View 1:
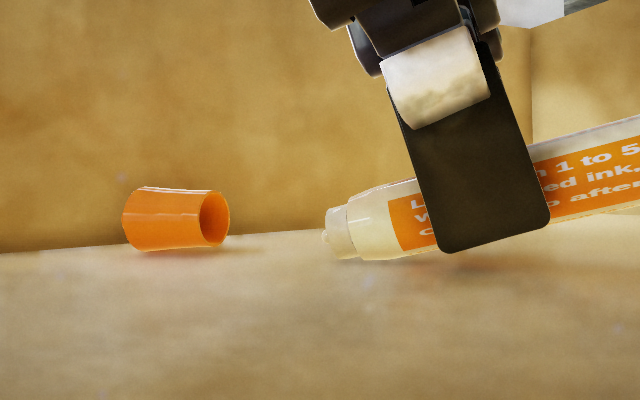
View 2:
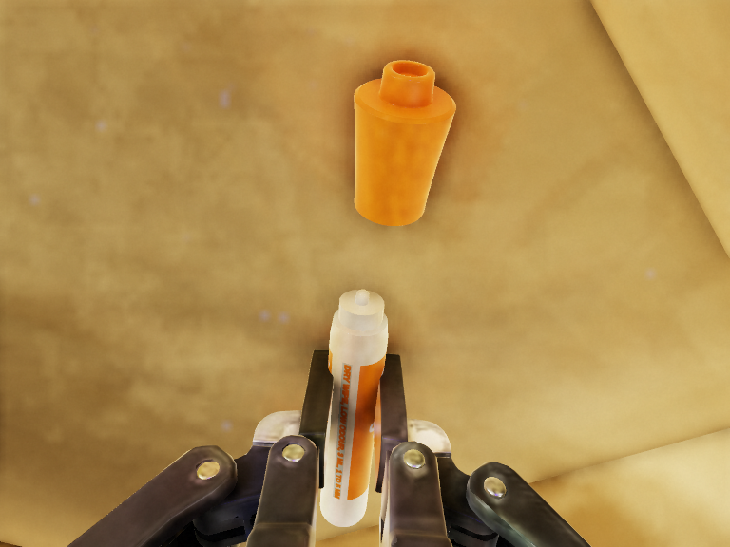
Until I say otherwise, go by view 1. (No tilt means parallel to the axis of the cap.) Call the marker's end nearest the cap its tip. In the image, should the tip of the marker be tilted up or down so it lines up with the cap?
up
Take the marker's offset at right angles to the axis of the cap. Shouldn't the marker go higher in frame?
Yes
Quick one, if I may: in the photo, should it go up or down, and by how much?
Up, 4.9 mm
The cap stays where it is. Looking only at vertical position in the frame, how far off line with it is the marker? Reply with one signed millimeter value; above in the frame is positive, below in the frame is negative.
-4.9 mm
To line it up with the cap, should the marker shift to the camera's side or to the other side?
the other side
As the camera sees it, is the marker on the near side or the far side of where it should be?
the near side
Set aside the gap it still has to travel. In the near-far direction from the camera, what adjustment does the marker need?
Move it farther from the camera.
